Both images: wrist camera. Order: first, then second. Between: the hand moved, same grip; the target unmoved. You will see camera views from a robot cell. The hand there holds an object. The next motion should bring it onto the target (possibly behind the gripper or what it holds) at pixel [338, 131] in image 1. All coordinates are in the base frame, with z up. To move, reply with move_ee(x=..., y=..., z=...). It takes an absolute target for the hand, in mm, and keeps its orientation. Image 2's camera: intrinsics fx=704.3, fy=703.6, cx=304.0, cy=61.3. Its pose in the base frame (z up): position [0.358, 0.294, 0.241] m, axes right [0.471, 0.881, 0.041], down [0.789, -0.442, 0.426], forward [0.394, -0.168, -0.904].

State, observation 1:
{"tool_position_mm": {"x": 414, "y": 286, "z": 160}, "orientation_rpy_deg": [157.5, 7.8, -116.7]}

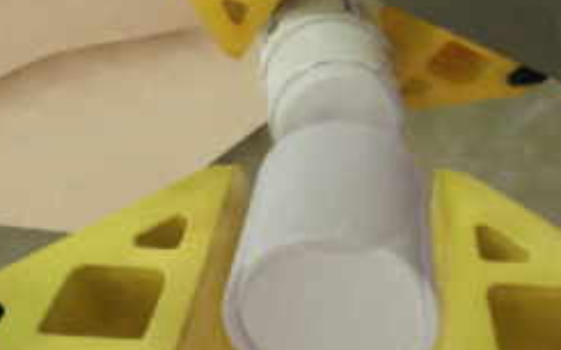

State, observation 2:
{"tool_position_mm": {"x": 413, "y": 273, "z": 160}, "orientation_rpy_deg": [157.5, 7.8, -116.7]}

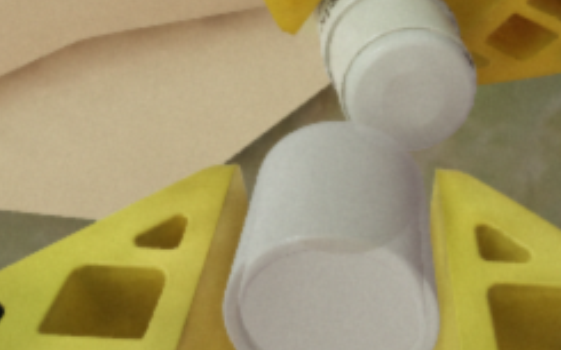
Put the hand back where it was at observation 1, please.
move_ee(x=414, y=286, z=160)
